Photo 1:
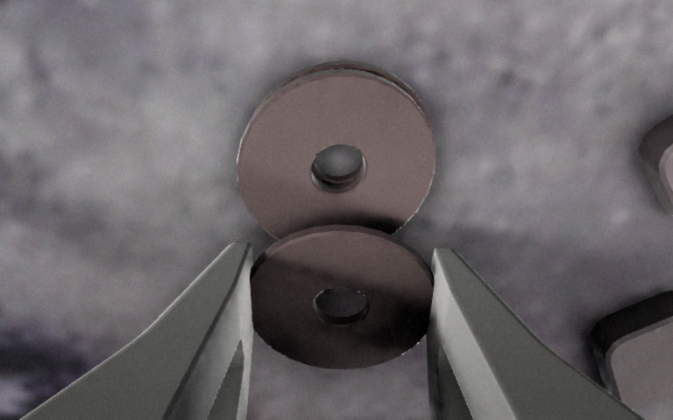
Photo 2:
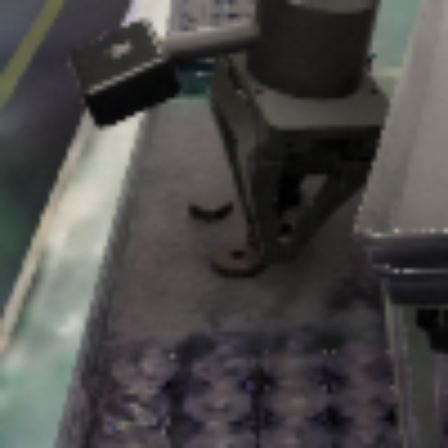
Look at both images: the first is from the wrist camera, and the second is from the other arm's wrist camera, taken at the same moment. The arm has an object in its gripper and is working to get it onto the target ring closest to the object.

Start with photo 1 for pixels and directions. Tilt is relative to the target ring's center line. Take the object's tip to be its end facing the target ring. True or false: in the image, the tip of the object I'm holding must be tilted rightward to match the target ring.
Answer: False
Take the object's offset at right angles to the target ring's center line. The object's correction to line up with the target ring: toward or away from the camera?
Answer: Toward
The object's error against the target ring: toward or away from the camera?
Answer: Away
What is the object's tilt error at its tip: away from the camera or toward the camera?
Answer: The tip is off by 6° toward the camera.
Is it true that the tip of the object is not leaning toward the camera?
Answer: No
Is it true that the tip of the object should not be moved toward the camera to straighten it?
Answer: Yes
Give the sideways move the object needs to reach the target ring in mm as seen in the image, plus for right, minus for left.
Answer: +5 mm
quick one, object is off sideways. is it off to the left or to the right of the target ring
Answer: to the left
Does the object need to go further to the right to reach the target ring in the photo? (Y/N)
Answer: Y
